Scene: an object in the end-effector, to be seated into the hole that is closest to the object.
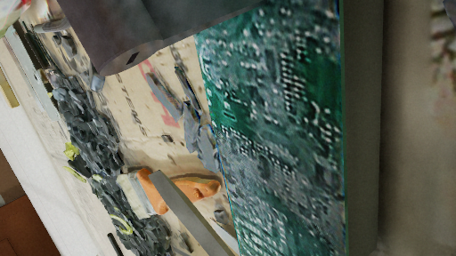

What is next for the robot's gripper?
Swing the object's tail end 9.0 degrees left and 7.7 degrees closer to the camera, pivoting on its leading end. Twist it 16.0 degrees counterclockwise, as seen from its tail end. Move the object 9 mm right and 6 mm farther from the camera. Then push it straight in.
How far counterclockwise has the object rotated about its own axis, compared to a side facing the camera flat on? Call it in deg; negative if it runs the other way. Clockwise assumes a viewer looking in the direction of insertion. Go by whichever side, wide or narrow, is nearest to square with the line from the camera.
-32.4
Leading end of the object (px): (153, 172)
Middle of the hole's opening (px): (132, 58)
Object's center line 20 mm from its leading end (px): (206, 237)
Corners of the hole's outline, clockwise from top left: (132, 54), (139, 51), (132, 62), (125, 65)
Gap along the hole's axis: 27 mm
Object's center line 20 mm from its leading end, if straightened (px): (197, 248)
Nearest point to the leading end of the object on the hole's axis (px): (186, 153)
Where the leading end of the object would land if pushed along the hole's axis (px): (95, 70)
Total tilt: 11.9 degrees
